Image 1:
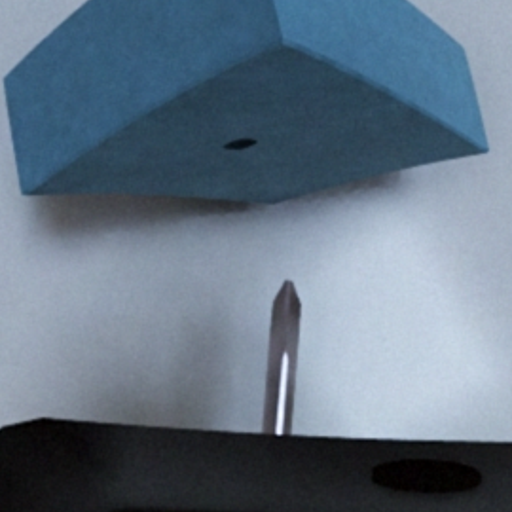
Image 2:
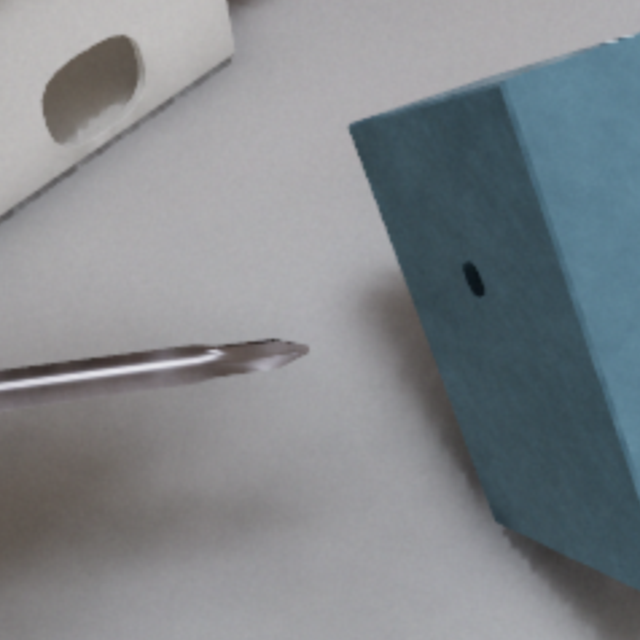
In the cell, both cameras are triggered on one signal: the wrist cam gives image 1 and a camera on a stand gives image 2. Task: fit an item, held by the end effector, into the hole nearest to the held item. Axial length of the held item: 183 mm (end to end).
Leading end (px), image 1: (288, 280)
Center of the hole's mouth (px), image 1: (240, 144)
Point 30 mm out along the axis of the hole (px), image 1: (270, 300)
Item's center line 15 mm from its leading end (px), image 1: (282, 366)
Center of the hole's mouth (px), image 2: (473, 279)
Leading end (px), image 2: (308, 348)
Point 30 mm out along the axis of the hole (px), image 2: (281, 361)
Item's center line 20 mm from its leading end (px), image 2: (145, 371)
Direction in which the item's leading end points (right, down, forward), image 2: [0.91, -0.13, 0.40]
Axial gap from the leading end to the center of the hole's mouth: 27.3 mm
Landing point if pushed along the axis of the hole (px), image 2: (486, 272)
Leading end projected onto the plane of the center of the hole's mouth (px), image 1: (260, 133)
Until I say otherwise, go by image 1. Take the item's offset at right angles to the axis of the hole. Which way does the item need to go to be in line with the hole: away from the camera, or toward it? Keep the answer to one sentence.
It needs to go away from the camera.
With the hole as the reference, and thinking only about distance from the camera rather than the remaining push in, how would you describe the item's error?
Closer to the camera than the target
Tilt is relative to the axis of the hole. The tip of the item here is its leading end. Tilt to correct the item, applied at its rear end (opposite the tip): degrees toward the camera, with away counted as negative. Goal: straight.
-8°
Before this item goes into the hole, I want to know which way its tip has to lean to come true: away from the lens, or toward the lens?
Toward the lens
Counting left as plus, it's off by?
-3.7 mm
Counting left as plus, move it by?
3.7 mm
